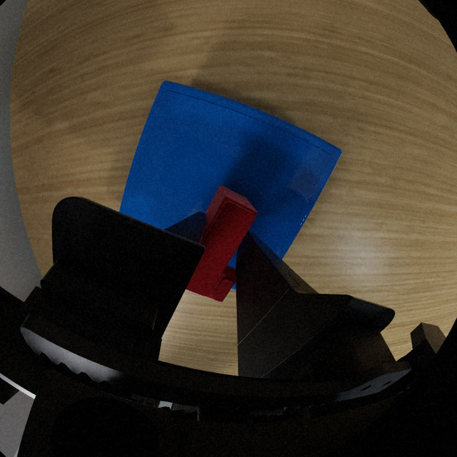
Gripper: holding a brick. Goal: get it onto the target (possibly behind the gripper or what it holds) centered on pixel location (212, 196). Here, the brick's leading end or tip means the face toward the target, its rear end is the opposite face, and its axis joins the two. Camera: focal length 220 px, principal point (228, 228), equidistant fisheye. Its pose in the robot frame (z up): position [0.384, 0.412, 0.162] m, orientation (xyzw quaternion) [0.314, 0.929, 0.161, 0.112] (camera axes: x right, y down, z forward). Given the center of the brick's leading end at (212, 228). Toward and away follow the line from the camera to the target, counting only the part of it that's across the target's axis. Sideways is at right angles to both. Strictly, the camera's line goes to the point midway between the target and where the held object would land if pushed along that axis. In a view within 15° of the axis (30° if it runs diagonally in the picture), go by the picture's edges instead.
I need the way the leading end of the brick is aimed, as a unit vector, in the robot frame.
[0.18, -0.12, -0.98]

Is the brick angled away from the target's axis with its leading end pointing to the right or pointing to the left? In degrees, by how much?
left, 10 degrees

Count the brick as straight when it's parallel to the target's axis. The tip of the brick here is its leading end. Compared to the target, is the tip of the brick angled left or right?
Left.

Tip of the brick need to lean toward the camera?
Yes

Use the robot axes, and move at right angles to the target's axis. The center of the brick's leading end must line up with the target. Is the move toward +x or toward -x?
-x

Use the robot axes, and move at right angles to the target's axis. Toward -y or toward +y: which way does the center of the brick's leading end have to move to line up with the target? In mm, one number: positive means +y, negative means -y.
-13.9

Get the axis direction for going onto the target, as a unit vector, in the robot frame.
[0.00, 0.00, -1.00]

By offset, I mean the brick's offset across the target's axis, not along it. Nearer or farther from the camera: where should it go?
nearer

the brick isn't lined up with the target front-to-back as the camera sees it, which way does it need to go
forward, toward the camera

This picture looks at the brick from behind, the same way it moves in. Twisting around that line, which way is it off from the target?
Clockwise.

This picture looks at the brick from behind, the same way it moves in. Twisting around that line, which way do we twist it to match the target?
Counterclockwise.

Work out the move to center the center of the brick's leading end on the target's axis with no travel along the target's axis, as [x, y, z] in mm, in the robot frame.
[-9.9, -13.9, 0.0]

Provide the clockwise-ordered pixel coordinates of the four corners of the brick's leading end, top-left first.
(220, 184), (246, 197), (206, 267), (182, 257)

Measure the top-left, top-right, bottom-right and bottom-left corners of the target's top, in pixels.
(161, 75), (341, 152), (255, 300), (114, 237)

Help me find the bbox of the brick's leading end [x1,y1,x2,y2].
[182, 184, 246, 267]

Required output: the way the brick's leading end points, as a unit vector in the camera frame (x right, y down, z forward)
[-0.11, -0.35, 0.93]

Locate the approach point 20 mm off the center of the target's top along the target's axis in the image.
(204, 206)

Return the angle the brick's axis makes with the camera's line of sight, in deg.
21 degrees

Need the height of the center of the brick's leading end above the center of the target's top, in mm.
5.3 mm

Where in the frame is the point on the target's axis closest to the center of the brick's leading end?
(210, 199)

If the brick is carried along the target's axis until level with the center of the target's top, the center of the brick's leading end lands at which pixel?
(214, 225)

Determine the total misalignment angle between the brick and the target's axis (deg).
12 degrees
